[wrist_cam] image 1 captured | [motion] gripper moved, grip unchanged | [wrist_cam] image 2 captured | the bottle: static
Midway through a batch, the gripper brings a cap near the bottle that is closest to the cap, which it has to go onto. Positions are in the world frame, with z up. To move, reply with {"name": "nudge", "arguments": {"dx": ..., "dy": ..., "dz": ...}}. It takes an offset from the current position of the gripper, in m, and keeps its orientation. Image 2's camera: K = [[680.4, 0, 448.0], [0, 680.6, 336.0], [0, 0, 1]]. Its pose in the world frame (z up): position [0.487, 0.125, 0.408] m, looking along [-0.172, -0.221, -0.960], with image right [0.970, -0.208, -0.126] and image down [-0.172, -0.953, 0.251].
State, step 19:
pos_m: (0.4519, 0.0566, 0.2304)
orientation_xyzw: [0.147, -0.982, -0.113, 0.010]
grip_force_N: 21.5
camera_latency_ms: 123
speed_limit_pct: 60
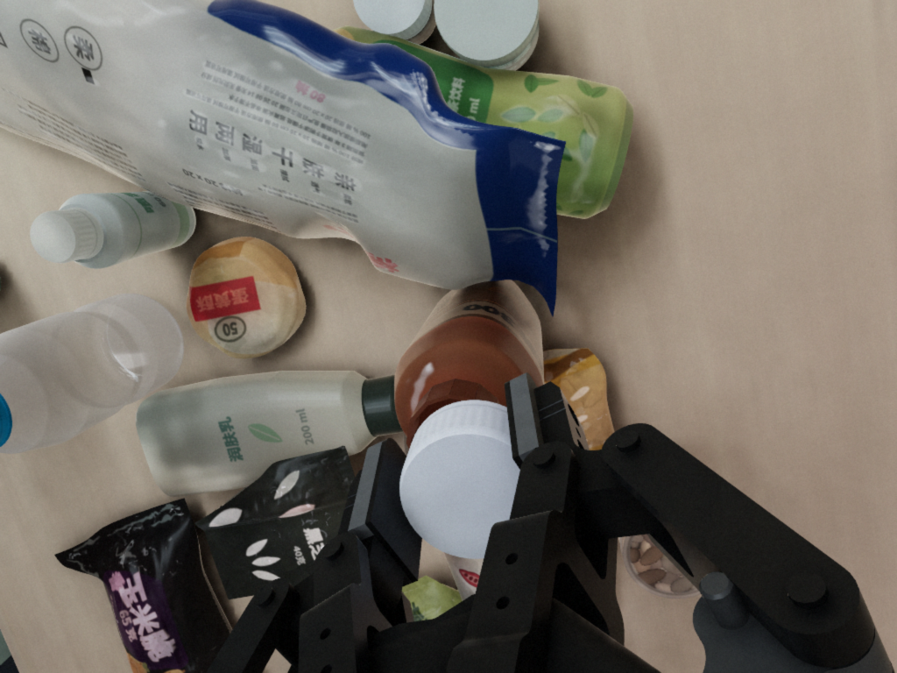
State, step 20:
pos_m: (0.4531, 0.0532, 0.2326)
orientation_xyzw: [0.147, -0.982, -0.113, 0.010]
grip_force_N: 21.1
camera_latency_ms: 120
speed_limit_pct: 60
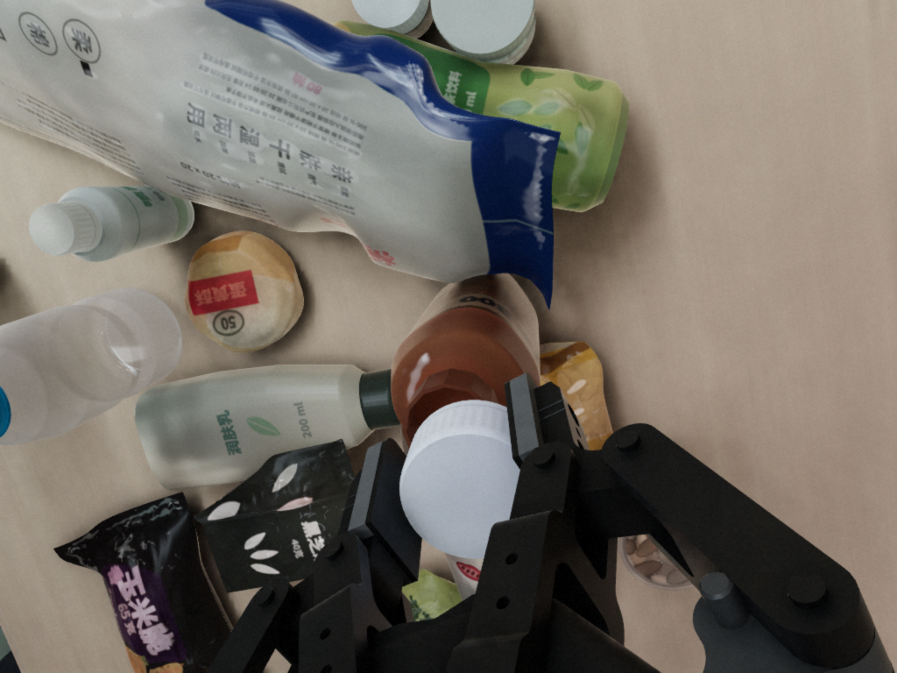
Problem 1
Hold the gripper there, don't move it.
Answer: {"name": "nudge", "arguments": {"dx": 0.0000, "dy": 0.0000, "dz": 0.0000}}
